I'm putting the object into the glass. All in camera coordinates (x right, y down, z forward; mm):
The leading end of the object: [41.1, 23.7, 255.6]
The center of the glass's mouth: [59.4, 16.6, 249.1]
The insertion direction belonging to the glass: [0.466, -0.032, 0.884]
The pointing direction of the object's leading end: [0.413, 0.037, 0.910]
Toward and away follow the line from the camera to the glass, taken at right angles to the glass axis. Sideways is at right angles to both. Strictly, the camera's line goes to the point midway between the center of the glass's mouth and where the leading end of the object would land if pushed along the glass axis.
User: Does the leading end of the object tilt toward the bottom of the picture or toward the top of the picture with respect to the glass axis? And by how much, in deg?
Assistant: Down, 2.4 degrees

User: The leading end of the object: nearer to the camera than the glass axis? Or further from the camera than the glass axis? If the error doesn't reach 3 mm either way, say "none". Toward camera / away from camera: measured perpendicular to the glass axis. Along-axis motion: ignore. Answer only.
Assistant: Further

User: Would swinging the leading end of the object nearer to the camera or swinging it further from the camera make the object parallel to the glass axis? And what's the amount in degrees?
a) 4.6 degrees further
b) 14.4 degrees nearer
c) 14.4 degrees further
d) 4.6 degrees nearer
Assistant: d
